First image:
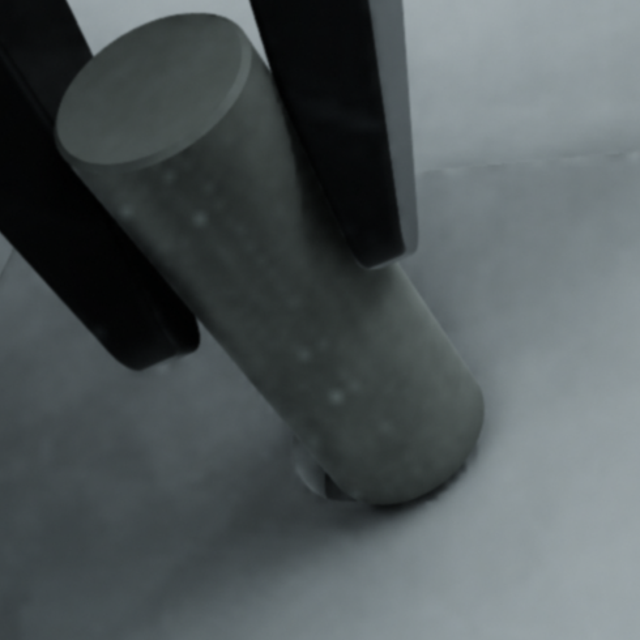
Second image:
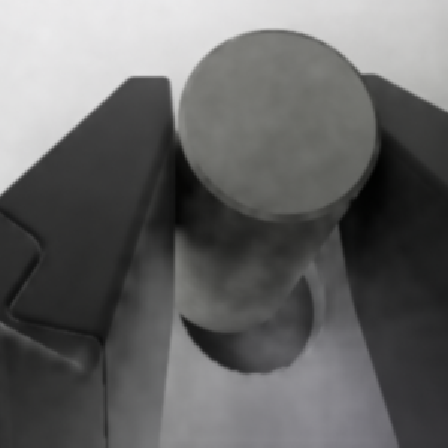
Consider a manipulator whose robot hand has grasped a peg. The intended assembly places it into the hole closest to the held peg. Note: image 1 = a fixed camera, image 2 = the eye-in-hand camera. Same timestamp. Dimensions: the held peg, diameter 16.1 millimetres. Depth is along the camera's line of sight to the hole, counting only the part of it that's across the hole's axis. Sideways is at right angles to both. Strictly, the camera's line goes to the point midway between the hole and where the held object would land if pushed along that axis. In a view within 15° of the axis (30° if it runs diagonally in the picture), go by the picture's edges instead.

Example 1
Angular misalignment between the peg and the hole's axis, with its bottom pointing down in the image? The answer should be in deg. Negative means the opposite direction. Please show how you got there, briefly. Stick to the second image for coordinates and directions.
Bottom at (224, 262)
30 mm back along its center line: (252, 190)
If it were straight, that would be at (258, 195)
The difference has a component of 4.7 px up in the image
At about 10.41 px/mm, that's 4.7 / 10.41 = 0.5 mm
Its back end leans asin(0.5 / 30) = 1° that way, so its bottom points down in the image
=> 1
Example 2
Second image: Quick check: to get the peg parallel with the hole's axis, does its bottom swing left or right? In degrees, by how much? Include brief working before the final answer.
Bottom at (224, 262)
30 mm back along its center line: (252, 190)
If it were straight, that would be at (258, 195)
The difference has a component of 5.5 px left
At about 10.54 px/mm, that's 5.5 / 10.54 = 0.5 mm
Its back end leans asin(0.5 / 30) = 1° that way, so its bottom points right
=> 1 deg left
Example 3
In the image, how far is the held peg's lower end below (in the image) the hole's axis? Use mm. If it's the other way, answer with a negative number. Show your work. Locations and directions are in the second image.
Bottom at (224, 262), hole at (251, 296)
Gap along the axis ≈ 0.8 mm
Pushed straight in, it lands at (224, 264)
Its miss has a component of 31.7 px up in the image
Scale that way ≈ 8.6 px/mm
Offset = 31.7 / 8.6 = 3.7 mm
=> -3.7
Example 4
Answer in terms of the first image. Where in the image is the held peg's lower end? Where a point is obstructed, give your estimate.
(406, 430)
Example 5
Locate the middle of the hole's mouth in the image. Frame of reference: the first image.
(373, 420)
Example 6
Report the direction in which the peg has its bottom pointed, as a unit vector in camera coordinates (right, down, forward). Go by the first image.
[0.28, 0.65, 0.70]
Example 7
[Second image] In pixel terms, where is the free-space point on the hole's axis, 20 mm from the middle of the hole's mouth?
(276, 259)
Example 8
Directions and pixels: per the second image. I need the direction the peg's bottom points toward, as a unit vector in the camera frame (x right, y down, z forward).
[0.00, 0.46, 0.89]
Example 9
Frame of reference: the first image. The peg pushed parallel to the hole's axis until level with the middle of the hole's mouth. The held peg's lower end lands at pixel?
(410, 435)
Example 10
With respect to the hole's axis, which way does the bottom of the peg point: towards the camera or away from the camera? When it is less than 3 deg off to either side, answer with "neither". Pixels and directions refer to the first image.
neither
